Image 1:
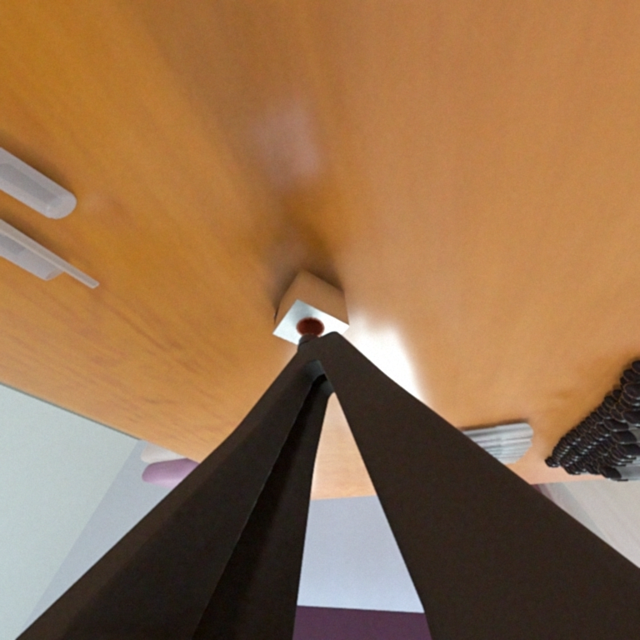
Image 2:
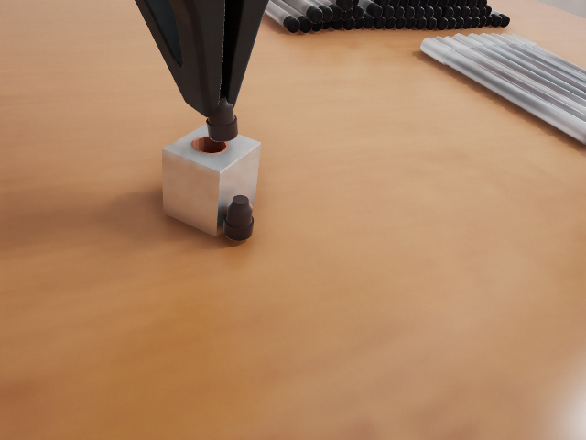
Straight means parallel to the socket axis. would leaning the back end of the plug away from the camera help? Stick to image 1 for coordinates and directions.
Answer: yes
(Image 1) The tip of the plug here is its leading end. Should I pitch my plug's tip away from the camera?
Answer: No.
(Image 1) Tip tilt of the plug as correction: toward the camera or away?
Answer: As correction, the tip should be tilted 9.8° toward the camera.
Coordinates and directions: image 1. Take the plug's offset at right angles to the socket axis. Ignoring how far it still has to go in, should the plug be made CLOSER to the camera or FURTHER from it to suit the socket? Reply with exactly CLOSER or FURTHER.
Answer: CLOSER
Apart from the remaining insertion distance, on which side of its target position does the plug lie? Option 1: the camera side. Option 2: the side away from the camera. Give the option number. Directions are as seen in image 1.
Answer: 2
